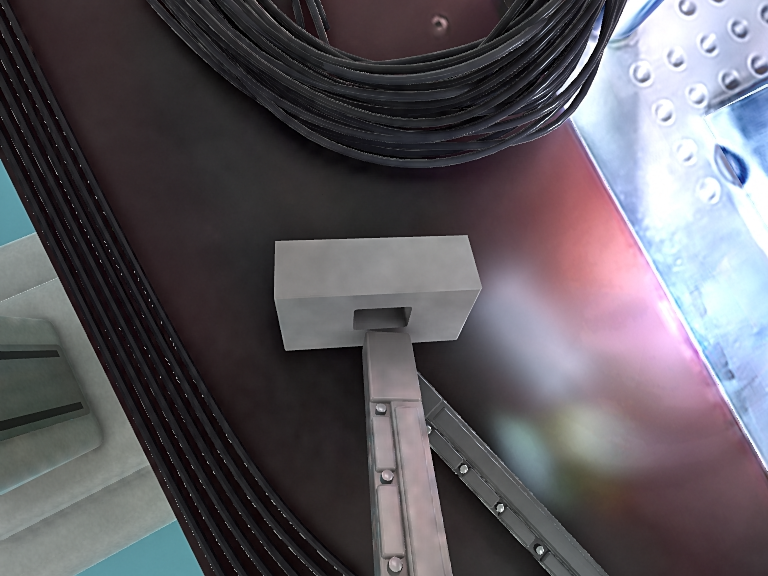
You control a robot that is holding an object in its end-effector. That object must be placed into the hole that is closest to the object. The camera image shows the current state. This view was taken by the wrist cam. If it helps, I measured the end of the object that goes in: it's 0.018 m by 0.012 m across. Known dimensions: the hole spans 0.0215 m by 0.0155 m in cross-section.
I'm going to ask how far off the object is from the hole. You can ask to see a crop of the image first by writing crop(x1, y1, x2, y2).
crop(200, 230, 490, 520)
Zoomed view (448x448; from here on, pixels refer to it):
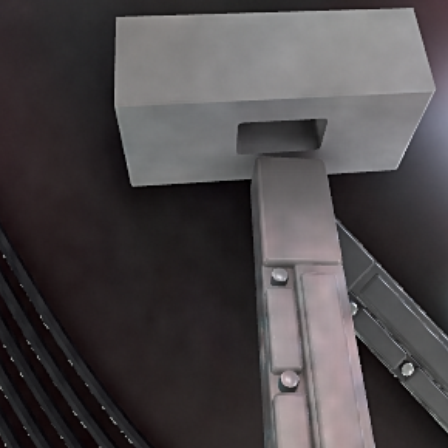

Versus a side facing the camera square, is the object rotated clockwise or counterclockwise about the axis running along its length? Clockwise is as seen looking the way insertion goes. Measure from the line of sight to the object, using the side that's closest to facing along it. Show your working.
Across its leading end, its midline runs from (252, 170) to (321, 174)
Square to the camera, that would run from (252, 176) to (321, 168)
So it's rolled about 13° clockwise
=> clockwise

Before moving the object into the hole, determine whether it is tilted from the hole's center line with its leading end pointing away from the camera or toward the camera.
away

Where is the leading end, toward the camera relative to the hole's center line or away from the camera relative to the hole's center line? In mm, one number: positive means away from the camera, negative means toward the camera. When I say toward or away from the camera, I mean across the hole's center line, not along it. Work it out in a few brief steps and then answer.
Leading end at (287, 172), hole at (280, 136)
Gap along the axis ≈ 3.3 mm
Pushed straight in, it lands at (285, 161)
Its miss has a component of 24.6 px away from the camera
Scale that way ≈ 1.87 px/mm
Offset = 24.6 / 1.87 = 13.2 mm
=> 13.2

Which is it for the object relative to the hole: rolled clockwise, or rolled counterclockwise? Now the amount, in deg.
5° clockwise

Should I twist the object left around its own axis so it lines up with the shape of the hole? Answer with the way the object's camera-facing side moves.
yes

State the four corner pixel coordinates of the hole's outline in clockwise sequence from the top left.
(237, 122), (328, 118), (319, 149), (235, 154)

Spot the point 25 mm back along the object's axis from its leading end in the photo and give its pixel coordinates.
(296, 250)

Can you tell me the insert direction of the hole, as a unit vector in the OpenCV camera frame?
[-0.11, -0.83, 0.54]

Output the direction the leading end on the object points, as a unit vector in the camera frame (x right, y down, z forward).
[-0.08, -0.62, 0.78]

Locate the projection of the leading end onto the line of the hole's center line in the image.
(282, 148)
